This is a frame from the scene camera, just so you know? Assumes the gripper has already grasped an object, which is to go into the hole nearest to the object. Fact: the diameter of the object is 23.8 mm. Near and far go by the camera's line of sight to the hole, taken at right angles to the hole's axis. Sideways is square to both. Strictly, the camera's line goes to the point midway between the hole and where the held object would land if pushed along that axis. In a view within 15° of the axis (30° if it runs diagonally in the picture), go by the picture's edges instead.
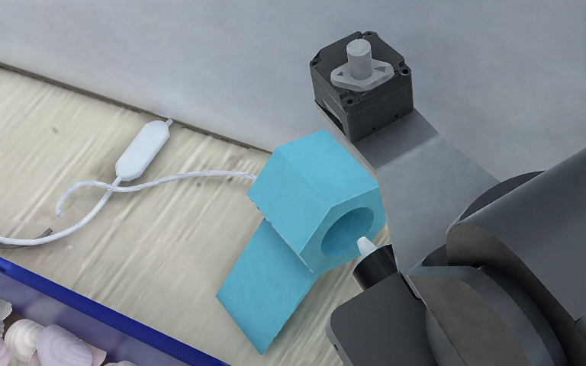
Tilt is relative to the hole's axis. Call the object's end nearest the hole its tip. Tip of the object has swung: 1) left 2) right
2
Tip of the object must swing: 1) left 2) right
1
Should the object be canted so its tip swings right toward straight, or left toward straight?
Left
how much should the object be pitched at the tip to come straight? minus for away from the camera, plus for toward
-6.4°
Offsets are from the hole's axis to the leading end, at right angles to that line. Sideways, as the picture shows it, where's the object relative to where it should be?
Too far right
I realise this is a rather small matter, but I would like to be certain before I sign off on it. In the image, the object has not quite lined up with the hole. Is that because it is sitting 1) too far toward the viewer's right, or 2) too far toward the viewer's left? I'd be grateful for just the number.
1
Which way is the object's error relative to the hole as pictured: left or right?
Right
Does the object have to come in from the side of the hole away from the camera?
No
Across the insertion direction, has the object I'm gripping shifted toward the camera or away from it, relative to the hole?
It has shifted toward the camera.
